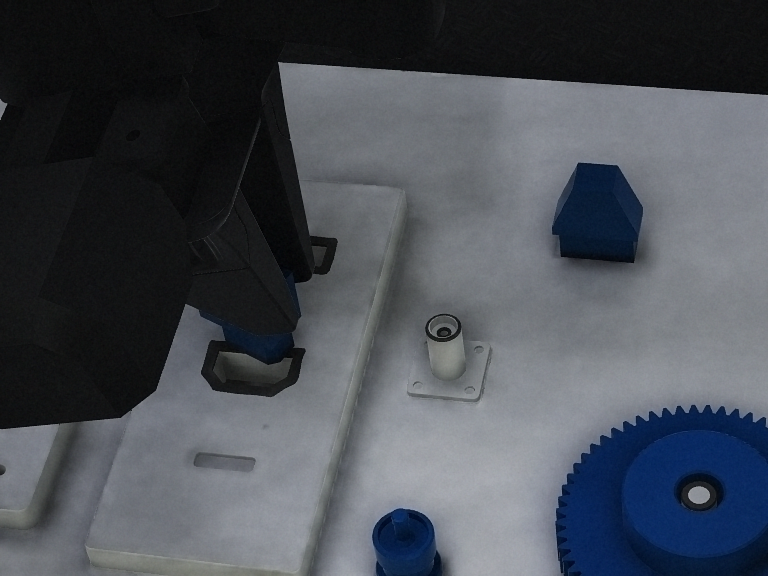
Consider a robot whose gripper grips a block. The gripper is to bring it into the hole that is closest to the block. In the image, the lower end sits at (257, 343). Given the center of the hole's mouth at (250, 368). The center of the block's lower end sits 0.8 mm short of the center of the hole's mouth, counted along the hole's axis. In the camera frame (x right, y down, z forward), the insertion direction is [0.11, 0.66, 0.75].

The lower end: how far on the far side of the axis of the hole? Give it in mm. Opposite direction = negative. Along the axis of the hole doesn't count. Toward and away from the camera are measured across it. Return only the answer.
6.5
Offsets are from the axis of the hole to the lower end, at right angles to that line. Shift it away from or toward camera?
Toward
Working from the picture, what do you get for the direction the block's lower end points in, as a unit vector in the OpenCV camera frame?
[0.11, 0.65, 0.75]
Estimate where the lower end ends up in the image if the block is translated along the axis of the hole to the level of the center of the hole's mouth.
(257, 345)
